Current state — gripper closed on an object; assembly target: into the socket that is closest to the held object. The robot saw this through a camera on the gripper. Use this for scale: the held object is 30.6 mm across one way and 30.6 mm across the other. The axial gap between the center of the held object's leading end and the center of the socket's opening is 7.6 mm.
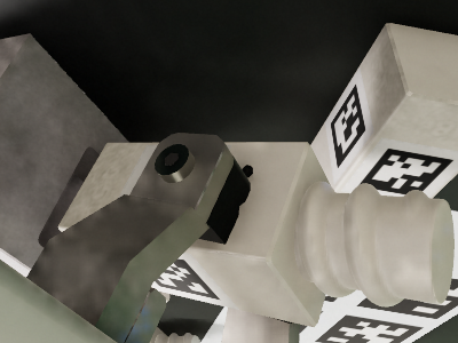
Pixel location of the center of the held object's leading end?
x=110, y=212
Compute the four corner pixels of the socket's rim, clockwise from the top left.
x=88, y=143, x=145, y=201, x=104, y=292, x=35, y=241
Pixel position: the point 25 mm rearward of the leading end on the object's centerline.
x=177, y=220
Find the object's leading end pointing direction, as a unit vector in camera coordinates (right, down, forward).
[-0.76, 0.00, 0.65]
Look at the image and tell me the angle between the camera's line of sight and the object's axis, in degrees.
46
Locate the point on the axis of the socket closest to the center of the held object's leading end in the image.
x=114, y=222
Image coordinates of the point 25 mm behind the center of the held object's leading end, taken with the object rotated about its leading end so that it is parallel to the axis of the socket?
x=178, y=221
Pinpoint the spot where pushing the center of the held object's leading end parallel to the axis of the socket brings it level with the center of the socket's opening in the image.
x=93, y=209
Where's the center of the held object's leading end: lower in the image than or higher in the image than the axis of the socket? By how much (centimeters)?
0.3 cm higher
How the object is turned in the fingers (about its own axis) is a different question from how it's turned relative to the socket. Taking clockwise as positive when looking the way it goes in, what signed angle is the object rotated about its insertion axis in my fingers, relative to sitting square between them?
2°
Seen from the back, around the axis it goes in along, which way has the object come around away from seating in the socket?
Clockwise
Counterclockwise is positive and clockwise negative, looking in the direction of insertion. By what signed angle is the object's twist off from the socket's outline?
-4°
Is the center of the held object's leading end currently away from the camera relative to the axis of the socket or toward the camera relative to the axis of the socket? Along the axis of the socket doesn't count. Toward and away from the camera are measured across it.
toward
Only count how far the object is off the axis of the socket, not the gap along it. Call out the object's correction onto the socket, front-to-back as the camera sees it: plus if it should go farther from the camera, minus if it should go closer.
+2 mm
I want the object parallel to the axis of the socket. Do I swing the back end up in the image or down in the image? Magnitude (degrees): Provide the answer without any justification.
1° down
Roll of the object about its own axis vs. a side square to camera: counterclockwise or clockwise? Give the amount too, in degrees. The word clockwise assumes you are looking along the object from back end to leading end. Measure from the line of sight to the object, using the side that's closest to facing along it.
29° clockwise
